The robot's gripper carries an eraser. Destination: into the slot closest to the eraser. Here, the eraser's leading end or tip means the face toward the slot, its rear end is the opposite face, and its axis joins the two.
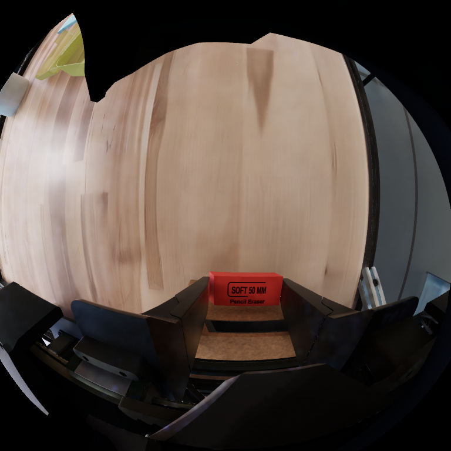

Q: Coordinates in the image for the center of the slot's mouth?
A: [250, 326]

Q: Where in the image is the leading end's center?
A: [243, 303]

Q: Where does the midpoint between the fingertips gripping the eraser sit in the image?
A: [244, 286]

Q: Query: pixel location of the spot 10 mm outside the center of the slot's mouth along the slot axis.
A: [252, 313]

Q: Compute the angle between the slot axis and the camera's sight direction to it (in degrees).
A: 52

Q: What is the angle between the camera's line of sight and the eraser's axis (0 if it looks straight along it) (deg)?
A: 58

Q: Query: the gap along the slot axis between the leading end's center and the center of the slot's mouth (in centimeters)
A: 0.86

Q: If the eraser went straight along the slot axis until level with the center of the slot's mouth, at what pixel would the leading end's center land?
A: [242, 314]

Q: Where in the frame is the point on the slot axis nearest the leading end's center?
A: [252, 315]

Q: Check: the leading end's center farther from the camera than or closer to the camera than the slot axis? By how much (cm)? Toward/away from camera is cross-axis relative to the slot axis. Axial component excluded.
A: 1.29 cm farther

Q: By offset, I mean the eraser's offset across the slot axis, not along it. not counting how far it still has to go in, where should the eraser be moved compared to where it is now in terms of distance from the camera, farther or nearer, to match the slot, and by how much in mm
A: nearer, 12.9 mm

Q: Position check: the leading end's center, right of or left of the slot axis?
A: Left

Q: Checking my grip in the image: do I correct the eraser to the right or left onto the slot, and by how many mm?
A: Right, 5.5 mm
